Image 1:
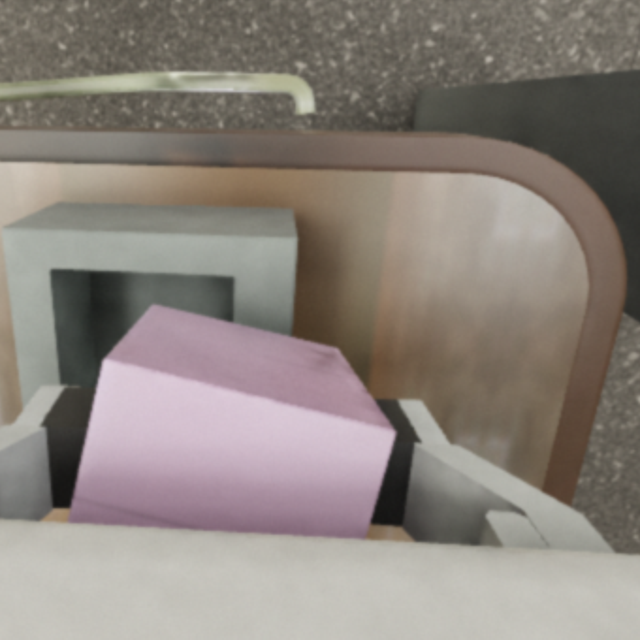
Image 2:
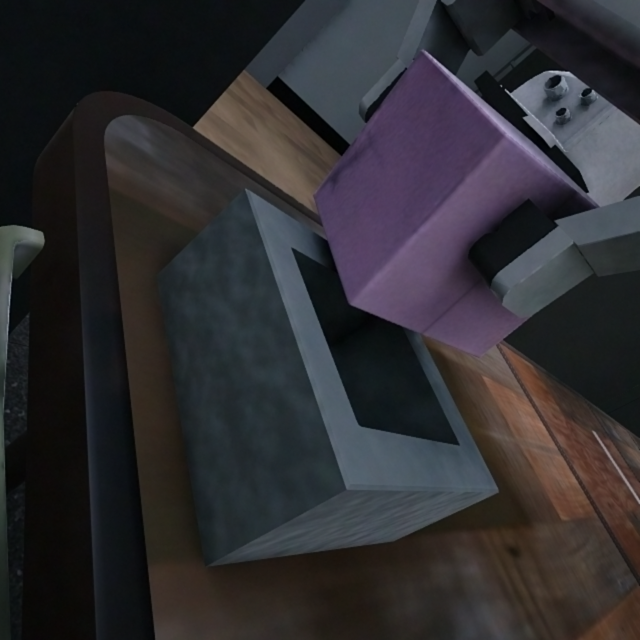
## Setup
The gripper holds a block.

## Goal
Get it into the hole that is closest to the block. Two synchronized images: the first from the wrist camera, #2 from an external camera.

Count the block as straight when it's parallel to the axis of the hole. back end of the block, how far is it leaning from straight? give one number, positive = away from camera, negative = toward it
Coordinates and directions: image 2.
-8°
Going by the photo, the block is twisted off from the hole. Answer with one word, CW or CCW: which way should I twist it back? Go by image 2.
CCW
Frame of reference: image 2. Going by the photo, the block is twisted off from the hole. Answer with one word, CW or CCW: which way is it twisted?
CW
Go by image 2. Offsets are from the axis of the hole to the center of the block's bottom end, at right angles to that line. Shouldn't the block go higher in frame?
No
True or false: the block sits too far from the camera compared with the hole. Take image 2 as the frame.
True
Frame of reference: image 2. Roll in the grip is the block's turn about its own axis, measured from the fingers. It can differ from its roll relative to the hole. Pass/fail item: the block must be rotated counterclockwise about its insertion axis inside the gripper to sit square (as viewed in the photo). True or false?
True
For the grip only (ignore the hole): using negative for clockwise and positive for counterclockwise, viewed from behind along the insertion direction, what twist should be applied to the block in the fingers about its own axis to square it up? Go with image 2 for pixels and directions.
12°
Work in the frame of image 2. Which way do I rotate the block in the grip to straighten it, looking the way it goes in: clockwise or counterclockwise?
counterclockwise
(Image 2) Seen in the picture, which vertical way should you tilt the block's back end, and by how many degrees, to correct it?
Down, 9°
